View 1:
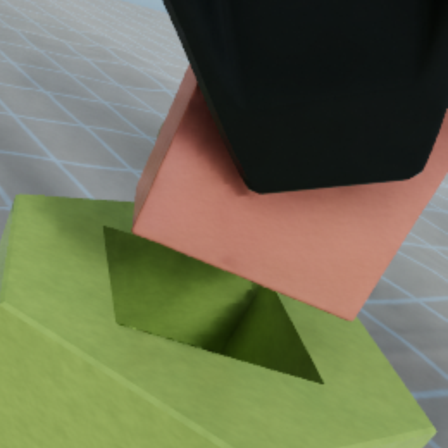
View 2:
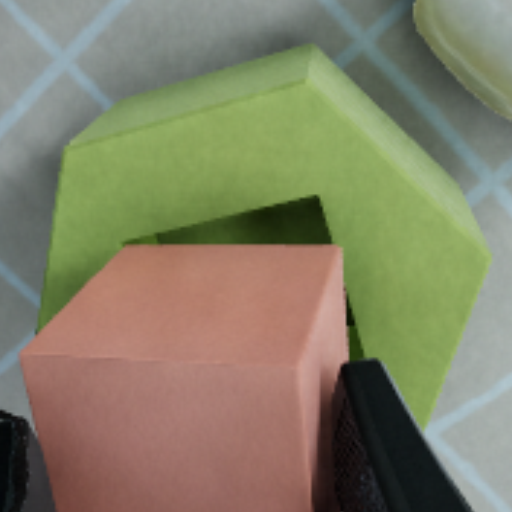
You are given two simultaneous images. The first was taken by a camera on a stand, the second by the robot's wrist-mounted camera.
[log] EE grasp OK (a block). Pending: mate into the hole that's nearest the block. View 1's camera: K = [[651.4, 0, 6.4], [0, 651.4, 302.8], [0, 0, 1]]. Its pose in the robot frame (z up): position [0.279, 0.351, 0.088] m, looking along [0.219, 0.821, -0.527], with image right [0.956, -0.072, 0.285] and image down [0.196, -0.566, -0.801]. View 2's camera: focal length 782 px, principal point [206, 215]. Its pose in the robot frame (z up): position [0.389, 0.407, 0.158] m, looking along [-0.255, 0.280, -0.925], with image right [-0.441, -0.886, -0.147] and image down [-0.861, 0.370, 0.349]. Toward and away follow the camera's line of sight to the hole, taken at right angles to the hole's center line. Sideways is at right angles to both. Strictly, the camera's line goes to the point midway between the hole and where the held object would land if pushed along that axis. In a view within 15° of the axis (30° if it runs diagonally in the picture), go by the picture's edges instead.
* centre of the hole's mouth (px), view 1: [202, 296]
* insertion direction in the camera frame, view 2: [0.15, -0.35, 0.93]
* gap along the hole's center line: 10.5 mm
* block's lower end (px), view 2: [240, 343]

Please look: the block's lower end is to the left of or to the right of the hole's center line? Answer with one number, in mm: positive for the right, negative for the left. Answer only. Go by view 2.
0.3

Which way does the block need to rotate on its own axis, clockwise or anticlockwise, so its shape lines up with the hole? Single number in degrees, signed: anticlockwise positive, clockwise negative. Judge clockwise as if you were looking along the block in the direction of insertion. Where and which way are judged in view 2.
11

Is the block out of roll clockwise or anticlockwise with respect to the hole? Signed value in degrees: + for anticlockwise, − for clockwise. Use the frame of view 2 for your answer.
-11

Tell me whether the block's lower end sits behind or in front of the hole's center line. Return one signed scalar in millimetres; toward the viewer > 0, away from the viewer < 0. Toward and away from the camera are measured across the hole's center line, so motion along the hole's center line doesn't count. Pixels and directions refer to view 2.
-0.2
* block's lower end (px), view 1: [227, 246]
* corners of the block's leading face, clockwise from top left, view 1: [134, 189], [303, 256], [354, 324], [128, 234]
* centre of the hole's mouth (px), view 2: [245, 312]
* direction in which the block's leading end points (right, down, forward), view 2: [0.28, -0.35, 0.89]
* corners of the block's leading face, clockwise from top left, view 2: [124, 243], [341, 242], [355, 443], [155, 428]
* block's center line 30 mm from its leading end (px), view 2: [182, 461]
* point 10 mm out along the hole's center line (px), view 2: [239, 341]
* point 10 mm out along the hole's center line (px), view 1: [227, 249]

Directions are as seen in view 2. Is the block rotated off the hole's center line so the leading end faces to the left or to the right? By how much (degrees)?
right, 8°

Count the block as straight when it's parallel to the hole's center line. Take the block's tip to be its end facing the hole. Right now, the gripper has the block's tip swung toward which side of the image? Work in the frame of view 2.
Right

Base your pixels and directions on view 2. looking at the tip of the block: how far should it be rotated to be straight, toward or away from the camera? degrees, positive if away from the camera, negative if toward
+2°

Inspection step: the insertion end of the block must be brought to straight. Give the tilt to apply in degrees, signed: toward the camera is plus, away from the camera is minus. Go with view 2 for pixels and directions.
-2°
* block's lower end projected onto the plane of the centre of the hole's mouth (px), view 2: [246, 313]
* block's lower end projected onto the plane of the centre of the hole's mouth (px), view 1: [200, 296]
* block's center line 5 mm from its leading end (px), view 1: [241, 220]

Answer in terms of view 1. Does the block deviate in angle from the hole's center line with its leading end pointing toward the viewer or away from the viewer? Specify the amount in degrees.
toward, 8°

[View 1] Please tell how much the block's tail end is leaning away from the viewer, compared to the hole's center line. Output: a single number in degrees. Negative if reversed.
8
